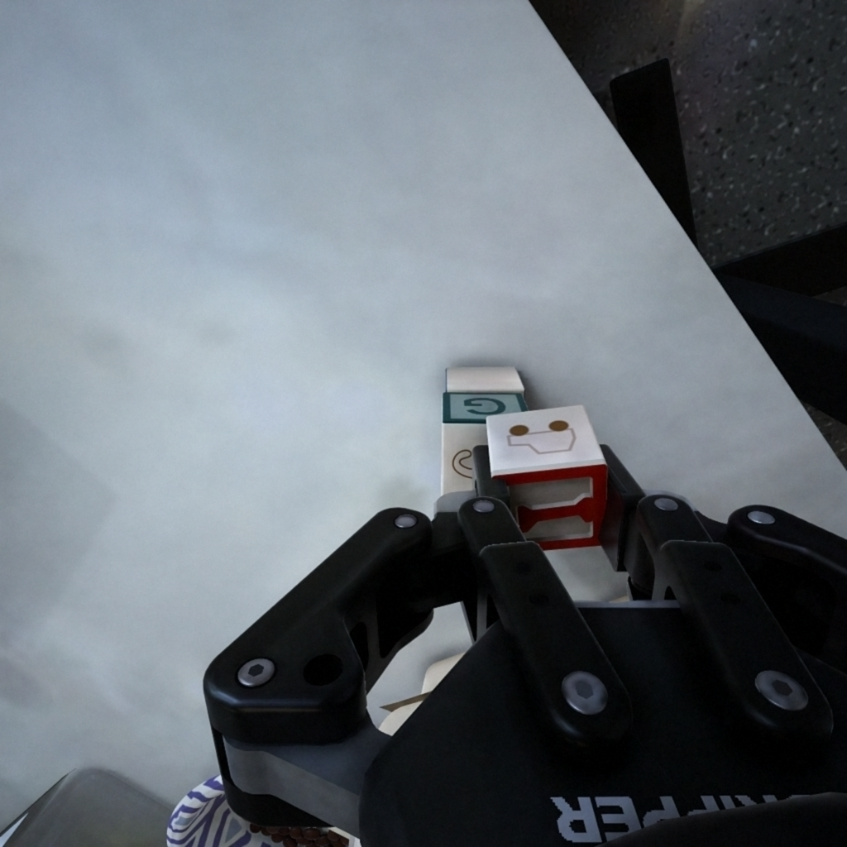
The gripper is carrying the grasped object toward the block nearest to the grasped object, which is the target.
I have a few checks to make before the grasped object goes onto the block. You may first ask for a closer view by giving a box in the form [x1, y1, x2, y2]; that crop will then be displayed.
[360, 310, 700, 650]
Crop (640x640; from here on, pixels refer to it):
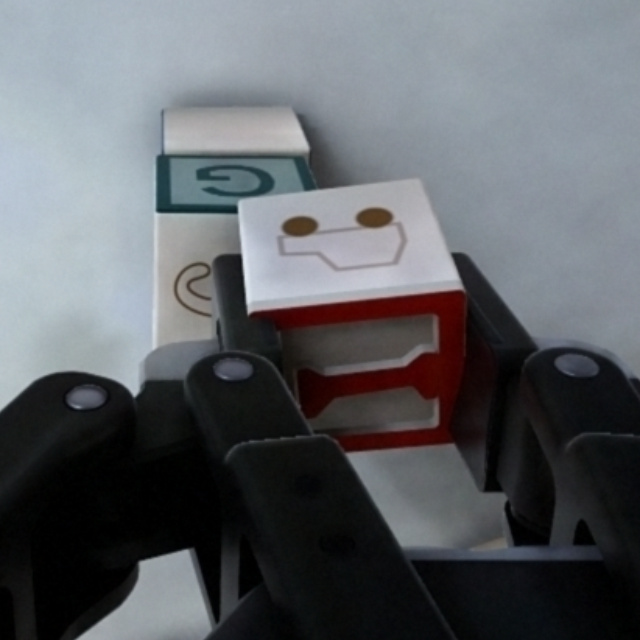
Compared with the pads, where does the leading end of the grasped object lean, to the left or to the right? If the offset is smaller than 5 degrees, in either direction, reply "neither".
neither
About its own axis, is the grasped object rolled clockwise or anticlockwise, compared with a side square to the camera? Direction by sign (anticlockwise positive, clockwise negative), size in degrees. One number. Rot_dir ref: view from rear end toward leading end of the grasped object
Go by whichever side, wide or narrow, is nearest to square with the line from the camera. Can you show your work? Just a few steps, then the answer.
Across its leading end, its midline runs from [246, 269] to [423, 249]
Square to the camera, that would run from [247, 276] to [423, 241]
So it's rolled about 6° clockwise
Answer: -6
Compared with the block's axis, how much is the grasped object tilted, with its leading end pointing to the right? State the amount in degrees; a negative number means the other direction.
4
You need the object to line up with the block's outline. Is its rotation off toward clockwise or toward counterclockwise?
It's off toward counterclockwise.
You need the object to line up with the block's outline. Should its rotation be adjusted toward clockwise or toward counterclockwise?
It should be adjusted toward clockwise.
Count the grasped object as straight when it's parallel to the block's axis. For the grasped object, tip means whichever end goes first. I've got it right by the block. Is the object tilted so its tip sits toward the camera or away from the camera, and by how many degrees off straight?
Tip toward the camera, 10°
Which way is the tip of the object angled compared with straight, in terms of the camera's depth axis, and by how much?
Toward the camera, 10°
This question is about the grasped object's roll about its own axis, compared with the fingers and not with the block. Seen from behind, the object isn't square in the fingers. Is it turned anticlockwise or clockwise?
anticlockwise
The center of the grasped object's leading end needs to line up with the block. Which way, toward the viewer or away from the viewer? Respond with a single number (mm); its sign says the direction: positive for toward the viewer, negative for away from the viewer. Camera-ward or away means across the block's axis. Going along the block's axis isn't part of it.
-3.0
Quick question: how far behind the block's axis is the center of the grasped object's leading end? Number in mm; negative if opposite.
-3.0
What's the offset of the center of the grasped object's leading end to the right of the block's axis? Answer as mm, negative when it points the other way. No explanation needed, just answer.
17.3
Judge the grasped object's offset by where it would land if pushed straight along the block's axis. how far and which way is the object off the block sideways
17.3 mm right
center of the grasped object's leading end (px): [334, 259]
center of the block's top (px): [237, 289]
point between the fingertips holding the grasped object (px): [332, 306]
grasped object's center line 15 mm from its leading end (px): [346, 315]
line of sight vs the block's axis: 27 degrees
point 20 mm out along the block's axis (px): [246, 346]
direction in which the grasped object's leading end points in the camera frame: [0.05, -0.55, 0.83]
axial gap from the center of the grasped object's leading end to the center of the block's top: 3.6 mm
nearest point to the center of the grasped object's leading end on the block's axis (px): [239, 298]
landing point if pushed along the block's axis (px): [330, 250]
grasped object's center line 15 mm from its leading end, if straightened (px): [349, 300]
